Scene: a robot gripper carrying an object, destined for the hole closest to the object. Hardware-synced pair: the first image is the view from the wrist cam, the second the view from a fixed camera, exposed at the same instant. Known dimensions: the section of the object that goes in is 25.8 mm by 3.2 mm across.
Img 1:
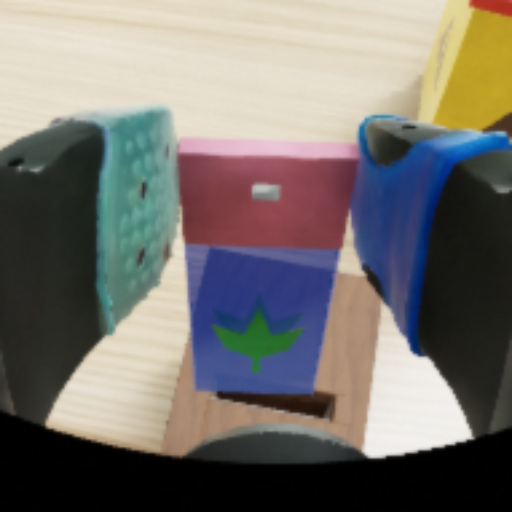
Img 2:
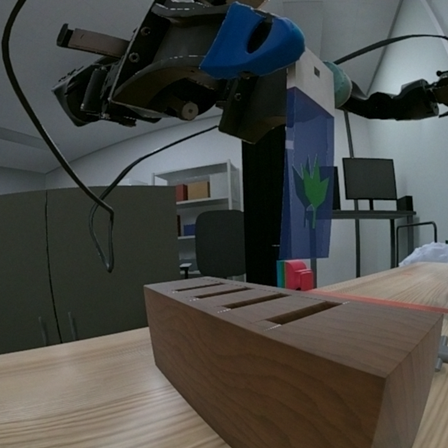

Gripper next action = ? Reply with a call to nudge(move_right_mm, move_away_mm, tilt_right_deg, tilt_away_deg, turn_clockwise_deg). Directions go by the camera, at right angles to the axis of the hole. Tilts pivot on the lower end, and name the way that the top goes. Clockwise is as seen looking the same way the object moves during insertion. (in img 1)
nudge(4.7, 4.5, 3, -6, 9)
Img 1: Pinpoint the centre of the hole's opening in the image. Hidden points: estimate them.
[273, 397]
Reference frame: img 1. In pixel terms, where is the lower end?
[254, 386]
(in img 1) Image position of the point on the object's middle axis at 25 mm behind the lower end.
[257, 328]
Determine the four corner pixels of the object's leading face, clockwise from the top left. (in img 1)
[195, 378], [313, 381], [313, 394], [194, 391]
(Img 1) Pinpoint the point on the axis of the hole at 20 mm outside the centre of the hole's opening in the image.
[281, 365]
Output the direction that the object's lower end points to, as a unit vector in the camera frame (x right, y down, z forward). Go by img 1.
[-0.02, 0.62, 0.78]
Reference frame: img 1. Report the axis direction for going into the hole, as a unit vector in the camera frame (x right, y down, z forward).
[-0.06, 0.54, 0.84]
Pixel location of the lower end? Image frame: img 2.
[306, 258]
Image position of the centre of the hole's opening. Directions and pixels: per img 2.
[307, 311]
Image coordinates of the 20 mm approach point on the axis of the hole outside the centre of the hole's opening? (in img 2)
[306, 245]
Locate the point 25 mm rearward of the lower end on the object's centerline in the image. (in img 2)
[311, 182]
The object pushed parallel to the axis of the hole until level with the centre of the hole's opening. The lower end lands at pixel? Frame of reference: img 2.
[307, 305]
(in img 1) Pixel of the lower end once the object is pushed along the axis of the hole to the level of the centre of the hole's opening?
[249, 410]
